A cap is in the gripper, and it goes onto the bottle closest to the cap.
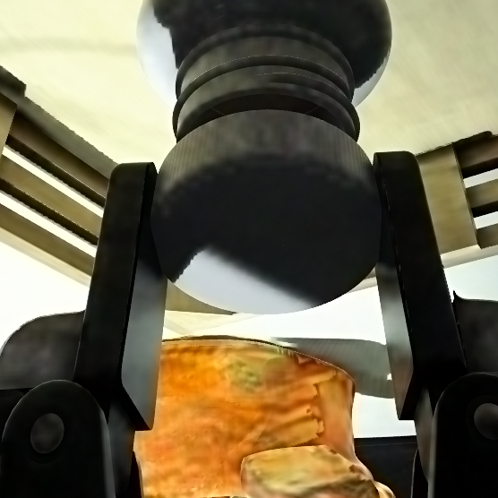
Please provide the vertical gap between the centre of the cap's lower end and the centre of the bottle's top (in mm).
12
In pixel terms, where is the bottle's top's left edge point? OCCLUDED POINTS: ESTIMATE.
(175, 149)
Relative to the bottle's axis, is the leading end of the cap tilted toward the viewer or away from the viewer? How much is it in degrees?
13° away
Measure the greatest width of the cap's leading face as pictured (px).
222
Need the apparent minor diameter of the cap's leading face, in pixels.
161
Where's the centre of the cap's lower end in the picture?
(266, 197)
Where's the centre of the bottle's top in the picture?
(265, 148)
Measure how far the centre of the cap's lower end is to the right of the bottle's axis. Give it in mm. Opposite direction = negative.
0
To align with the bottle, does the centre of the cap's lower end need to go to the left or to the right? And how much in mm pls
0 mm
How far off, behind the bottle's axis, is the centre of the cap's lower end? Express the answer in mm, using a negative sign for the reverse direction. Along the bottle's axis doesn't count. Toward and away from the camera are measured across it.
0
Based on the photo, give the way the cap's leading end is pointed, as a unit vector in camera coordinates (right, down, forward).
[-0.01, -0.59, 0.81]
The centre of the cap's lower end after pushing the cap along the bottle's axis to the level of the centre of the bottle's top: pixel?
(265, 147)
